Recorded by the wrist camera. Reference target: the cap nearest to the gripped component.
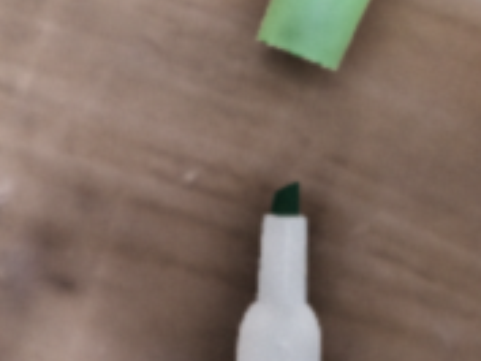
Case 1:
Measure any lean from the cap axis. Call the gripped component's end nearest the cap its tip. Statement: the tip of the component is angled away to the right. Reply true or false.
false

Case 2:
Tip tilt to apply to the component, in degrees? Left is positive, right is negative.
-20°

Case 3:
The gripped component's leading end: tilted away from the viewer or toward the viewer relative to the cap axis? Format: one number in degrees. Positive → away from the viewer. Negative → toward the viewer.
8

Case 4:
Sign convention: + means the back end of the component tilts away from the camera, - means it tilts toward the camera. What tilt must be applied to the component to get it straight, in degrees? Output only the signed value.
+8

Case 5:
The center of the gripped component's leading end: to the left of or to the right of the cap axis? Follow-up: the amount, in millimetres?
8 mm right

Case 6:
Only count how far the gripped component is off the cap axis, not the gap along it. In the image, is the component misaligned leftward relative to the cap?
No

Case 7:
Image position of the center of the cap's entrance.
(296, 54)

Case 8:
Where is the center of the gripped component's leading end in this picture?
(291, 181)

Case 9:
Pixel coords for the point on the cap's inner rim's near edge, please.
(295, 54)

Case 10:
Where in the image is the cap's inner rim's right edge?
(320, 64)

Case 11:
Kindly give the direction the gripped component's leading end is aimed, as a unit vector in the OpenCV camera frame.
[0.04, -0.97, -0.23]

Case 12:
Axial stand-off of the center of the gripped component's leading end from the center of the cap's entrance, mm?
22 mm

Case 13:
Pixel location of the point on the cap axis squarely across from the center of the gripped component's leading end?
(250, 165)

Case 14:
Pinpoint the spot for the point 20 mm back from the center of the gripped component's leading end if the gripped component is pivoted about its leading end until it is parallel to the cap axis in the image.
(251, 276)

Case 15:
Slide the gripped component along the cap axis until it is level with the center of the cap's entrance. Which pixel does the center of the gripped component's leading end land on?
(337, 71)
